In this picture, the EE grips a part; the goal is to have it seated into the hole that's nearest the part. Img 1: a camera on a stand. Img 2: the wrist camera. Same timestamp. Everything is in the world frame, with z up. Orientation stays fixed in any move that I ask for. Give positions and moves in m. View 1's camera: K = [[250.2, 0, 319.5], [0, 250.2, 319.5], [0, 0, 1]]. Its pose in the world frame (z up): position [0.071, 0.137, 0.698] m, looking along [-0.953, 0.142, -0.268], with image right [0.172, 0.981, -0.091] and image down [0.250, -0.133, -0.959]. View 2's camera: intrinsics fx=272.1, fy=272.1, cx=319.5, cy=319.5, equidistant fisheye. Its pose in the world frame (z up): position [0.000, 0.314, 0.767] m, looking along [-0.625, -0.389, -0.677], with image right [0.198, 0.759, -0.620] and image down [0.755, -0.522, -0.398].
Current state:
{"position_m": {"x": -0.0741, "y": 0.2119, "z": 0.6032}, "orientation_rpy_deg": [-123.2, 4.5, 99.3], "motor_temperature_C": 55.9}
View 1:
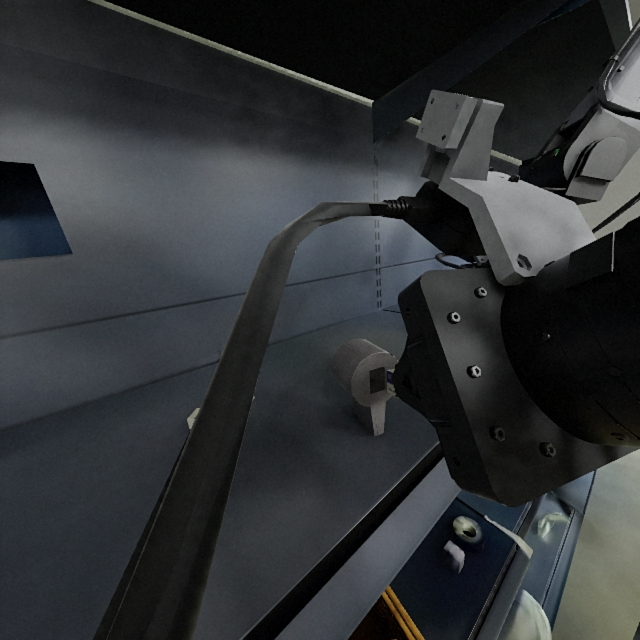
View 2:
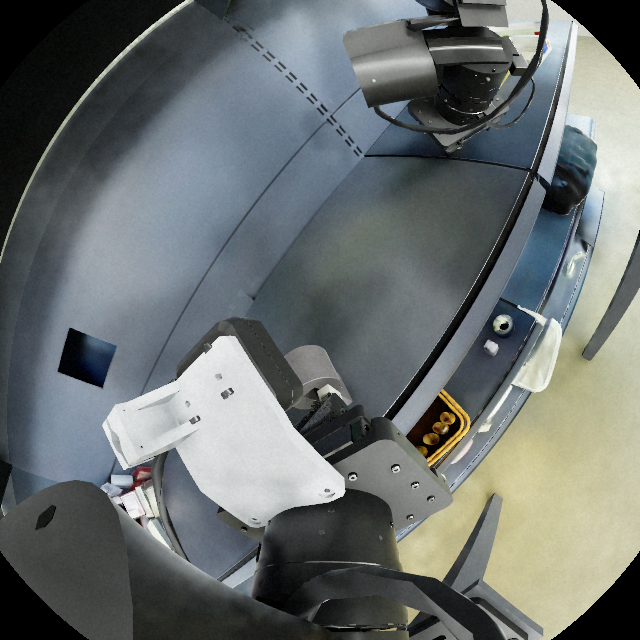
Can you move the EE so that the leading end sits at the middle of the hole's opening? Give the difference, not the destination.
{"x": -0.0022, "y": -0.0111, "z": 0.0008}
